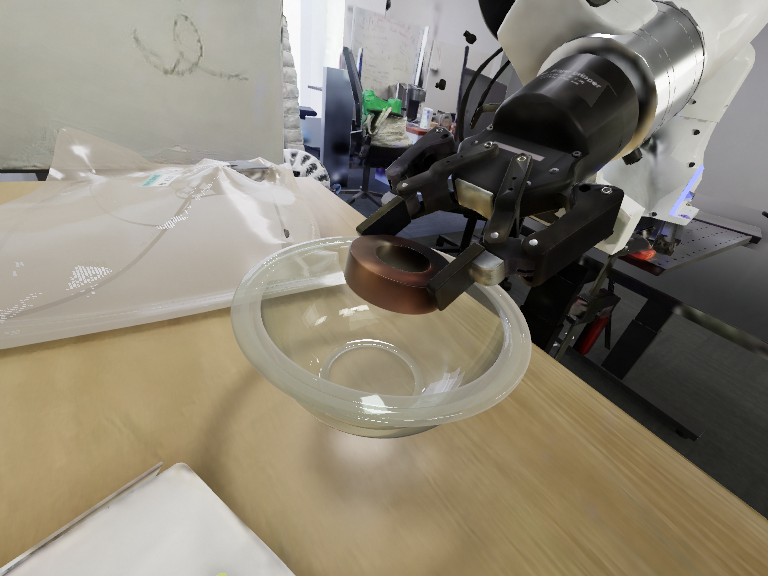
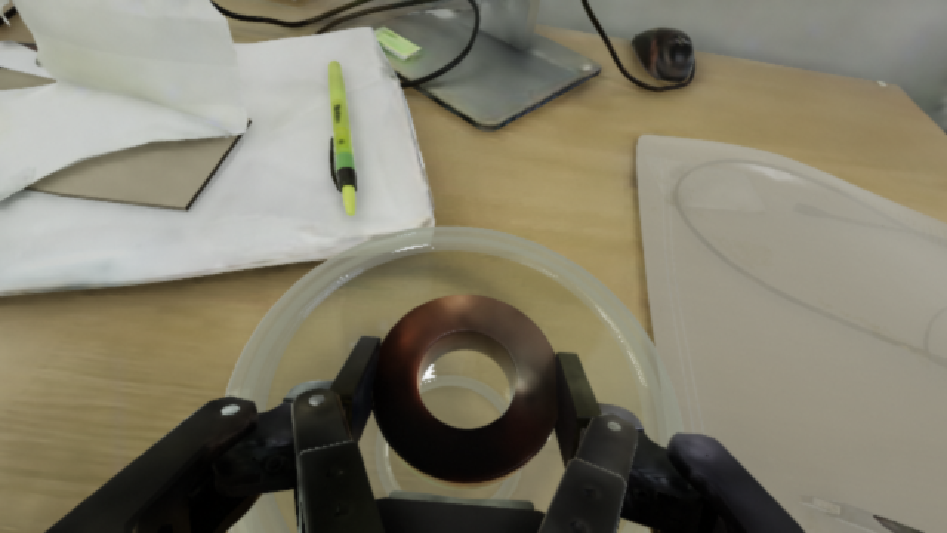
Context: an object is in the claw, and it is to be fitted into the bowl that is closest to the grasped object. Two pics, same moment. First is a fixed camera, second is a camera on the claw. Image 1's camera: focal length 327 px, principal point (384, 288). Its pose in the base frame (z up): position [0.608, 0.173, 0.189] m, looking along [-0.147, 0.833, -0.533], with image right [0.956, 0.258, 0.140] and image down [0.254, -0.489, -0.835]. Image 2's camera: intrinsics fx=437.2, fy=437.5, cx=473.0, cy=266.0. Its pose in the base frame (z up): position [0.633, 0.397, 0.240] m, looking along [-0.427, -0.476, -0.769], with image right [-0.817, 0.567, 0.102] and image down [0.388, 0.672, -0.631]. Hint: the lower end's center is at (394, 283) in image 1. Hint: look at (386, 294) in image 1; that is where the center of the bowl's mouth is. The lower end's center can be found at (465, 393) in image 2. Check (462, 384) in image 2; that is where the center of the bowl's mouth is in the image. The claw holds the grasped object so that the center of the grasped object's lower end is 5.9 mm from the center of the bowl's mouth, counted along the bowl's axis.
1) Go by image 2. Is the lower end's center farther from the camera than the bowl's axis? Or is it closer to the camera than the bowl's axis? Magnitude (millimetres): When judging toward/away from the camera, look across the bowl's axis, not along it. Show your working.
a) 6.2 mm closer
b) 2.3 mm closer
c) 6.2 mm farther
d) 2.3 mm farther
Image 2: lower end at (465, 393), bowl at (462, 384)
Image 1: lower end at (394, 283), bowl at (386, 294)
Let g be the gap along the axis, d the offset away from image 2's camera, and s the offset to the right in image 2
s ≈ 1.6 mm
In image 2 it looks -3.2 mm out along the axis: 0.42 g + 0.91 d - 0.01 s = -3.2
In image 1 it looks 7.7 mm out along the axis: 0.84 g - 0.32 d + 0.44 s = 7.7
Solving: g = 5.9 mm, d = -6.2 mm
Answer: a
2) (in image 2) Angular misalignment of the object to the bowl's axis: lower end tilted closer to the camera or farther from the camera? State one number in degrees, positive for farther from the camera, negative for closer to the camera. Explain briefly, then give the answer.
If it were straight, the object would be seen about 24° from end-on
It's seen about 17° from end-on
Its top leans 24 - 17 = 7° closer to the camera, so its lower end points farther from the camera
Answer: 7
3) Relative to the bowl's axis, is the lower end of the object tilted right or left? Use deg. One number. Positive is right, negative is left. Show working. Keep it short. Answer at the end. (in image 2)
Lower end at (465, 393)
10 mm back along its center line: (466, 384)
If it were straight, that would be at (467, 382)
The difference has a component of 0.7 px left
At about 2.78 px/mm, that's 0.7 / 2.78 = 0.3 mm
Its top leans asin(0.3 / 10) = 2° that way, so its lower end points right
Answer: 2
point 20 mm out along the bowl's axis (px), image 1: (391, 266)
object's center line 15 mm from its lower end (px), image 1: (401, 262)
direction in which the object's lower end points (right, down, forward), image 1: [-0.24, 0.83, 0.49]
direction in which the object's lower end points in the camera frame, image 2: [-0.06, 0.55, 0.83]
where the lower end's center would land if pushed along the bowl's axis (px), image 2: (463, 399)
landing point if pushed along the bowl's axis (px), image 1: (393, 291)
